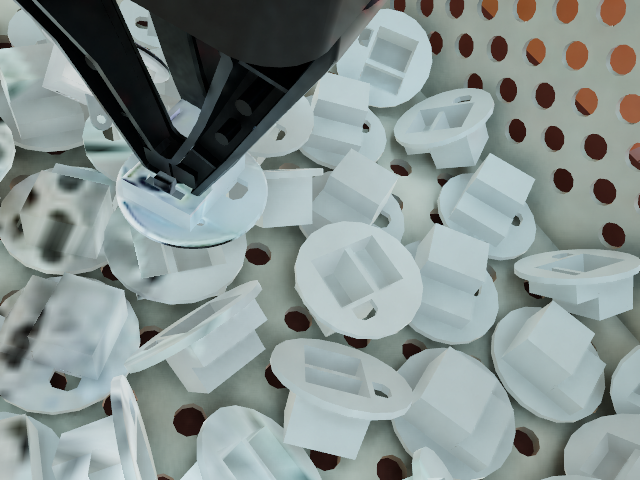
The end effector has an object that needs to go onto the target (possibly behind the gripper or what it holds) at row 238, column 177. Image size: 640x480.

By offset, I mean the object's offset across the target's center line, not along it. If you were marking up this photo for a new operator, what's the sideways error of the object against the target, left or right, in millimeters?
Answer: Right, 2.8 mm

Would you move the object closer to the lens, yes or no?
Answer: Yes

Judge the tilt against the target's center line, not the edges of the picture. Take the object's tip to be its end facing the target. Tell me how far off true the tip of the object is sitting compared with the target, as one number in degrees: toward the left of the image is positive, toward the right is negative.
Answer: -4°
